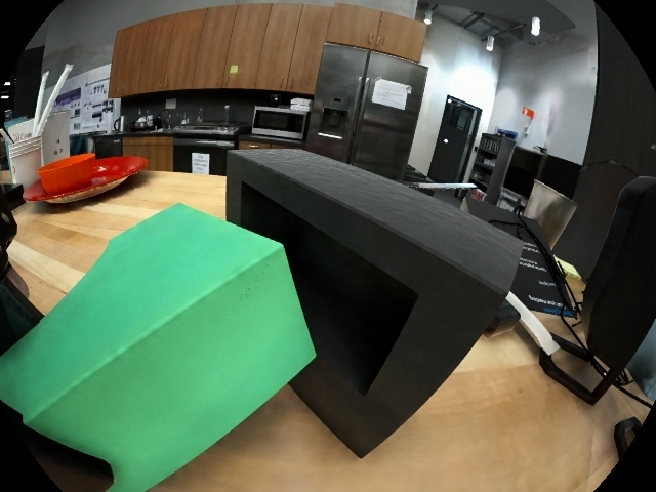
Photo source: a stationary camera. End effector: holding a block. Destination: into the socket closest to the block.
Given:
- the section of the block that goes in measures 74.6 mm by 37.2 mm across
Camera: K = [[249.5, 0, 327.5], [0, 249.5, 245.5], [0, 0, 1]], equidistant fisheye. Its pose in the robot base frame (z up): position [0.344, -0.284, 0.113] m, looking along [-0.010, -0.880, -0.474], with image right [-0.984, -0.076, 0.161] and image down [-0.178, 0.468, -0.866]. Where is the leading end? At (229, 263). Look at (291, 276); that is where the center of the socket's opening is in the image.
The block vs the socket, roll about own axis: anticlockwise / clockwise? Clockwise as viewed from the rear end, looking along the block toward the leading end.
anticlockwise
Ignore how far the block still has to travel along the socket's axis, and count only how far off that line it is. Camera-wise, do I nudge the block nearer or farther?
nearer
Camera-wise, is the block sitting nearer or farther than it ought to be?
farther
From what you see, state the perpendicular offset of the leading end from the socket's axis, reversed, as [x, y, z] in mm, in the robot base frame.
[-11.2, 10.7, -0.2]
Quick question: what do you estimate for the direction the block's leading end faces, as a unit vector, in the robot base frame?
[-0.57, -0.79, 0.23]
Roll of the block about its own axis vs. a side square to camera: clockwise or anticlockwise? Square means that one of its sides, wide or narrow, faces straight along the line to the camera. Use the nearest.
clockwise
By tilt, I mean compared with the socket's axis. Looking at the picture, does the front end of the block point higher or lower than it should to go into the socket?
higher
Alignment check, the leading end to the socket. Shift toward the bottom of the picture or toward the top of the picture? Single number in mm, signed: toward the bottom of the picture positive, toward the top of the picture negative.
9.9
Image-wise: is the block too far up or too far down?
Too far up
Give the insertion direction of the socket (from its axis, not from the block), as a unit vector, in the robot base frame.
[-0.69, -0.72, 0.00]
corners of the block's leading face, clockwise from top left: (180, 201), (284, 243), (317, 356), (209, 270)
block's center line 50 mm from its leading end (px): (107, 343)
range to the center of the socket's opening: 8.1 cm
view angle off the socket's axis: 60 degrees
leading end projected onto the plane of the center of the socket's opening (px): (267, 253)
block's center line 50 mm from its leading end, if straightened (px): (87, 303)
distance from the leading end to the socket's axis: 15.4 mm
